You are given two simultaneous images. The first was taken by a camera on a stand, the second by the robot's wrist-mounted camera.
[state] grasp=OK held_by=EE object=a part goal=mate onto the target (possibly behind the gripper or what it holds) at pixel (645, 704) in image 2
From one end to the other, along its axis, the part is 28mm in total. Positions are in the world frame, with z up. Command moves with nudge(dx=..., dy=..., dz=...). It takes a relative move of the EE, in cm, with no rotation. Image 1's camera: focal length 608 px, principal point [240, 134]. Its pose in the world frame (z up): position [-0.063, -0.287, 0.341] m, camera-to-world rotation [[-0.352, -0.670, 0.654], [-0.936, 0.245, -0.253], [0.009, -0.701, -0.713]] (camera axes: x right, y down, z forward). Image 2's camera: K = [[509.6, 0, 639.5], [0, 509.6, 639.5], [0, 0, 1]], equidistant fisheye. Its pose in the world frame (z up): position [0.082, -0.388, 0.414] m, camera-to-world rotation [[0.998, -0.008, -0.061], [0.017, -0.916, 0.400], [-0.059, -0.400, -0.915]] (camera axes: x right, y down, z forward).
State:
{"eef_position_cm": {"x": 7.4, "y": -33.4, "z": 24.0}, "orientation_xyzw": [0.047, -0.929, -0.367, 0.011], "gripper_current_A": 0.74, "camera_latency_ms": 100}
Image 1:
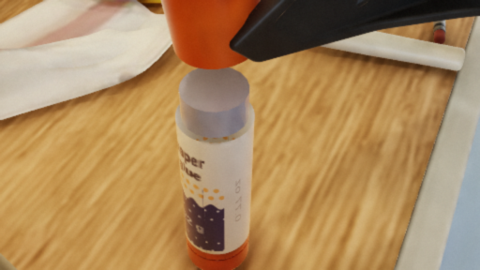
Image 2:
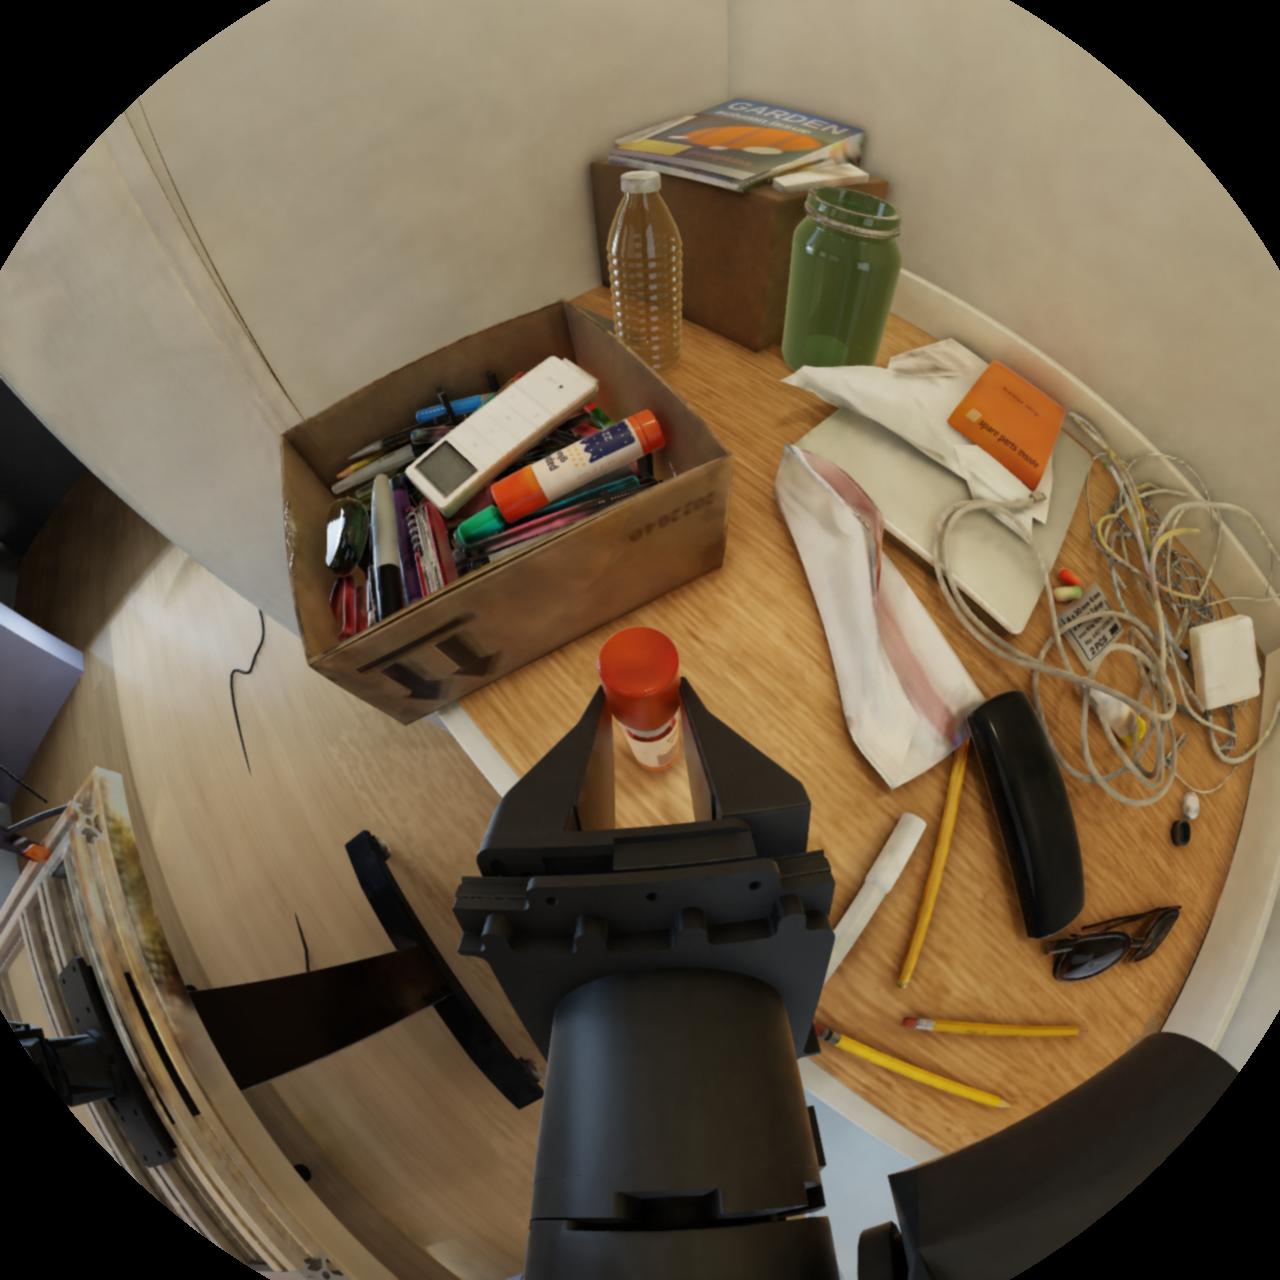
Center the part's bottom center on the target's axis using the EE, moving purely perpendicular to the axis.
nudge(dx=0.0, dy=0.2, dz=0.0)
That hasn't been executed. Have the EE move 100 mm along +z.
nudge(dx=0.0, dy=0.0, dz=10.0)
